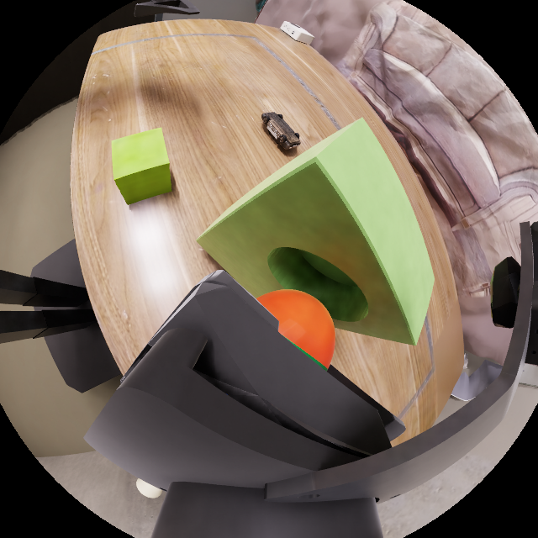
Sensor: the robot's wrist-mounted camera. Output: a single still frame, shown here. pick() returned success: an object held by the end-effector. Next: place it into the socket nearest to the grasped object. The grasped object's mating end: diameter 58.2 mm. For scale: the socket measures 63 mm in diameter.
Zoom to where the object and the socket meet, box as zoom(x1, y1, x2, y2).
zoom(230, 200, 420, 390)
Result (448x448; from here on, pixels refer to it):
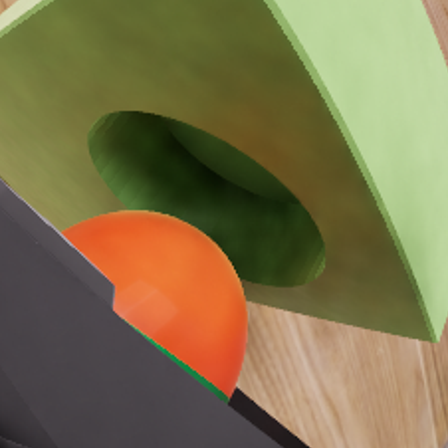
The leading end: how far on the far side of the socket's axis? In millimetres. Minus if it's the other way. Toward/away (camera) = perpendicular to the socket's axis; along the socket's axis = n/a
11
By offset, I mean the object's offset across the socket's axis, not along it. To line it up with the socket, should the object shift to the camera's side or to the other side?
the camera's side
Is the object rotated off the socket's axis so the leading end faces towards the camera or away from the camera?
Towards
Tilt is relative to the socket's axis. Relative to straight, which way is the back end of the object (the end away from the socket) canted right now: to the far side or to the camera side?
Far side
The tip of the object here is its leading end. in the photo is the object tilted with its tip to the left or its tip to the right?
right
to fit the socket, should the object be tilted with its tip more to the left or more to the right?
left
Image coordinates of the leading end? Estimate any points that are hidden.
(196, 235)
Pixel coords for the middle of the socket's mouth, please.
(198, 210)
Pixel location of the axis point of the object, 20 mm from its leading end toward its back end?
(150, 299)
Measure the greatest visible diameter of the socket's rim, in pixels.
272 px
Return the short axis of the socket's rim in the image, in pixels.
116 px
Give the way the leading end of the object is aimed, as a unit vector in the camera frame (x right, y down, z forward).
[0.61, -0.74, 0.27]
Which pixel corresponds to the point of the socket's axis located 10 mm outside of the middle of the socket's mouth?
(176, 244)
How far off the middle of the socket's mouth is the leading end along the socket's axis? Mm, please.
1 mm
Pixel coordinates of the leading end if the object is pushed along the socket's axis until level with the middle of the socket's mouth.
(198, 231)
